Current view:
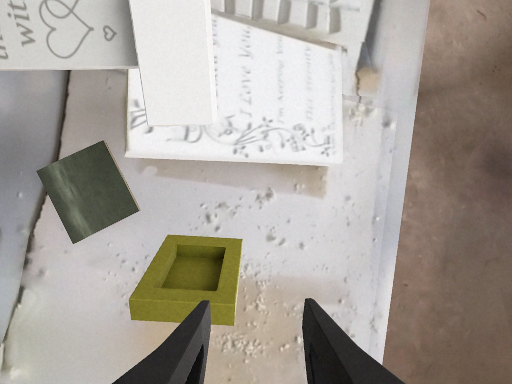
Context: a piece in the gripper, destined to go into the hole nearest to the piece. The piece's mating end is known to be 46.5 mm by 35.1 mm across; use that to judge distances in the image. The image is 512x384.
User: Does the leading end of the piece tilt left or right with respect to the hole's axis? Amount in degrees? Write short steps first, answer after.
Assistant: Leading end at [186, 120]
50 mm back along its center line: [177, 26]
If it were straight, that would be at [184, 26]
The difference has a component of 6.8 px left
At about 1.91 px/mm, that's 6.8 / 1.91 = 3.6 mm
Its tail end leans asin(3.6 / 50) = 4° that way, so its leading end points right
Final answer: Right, 4°

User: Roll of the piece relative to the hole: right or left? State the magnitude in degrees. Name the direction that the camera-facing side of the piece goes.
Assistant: Right, 6°

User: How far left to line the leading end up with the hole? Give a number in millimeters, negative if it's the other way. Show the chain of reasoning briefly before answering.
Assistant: Leading end at [186, 120], hole at [193, 265]
Gap along the axis ≈ 102.6 mm
Pushed straight in, it lands at [190, 263]
Its miss has a component of 2.8 px left
Scale that way ≈ 1.41 px/mm
Offset = 2.8 / 1.41 = 2.0 mm
Final answer: -2.0

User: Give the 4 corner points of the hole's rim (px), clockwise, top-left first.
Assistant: [175, 244], [226, 247], [216, 291], [153, 287]

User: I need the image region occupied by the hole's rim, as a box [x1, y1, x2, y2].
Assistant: [153, 244, 226, 291]

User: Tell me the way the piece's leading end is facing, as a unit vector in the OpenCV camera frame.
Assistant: [0.02, 0.93, 0.36]

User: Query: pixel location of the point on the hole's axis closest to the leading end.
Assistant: [190, 121]
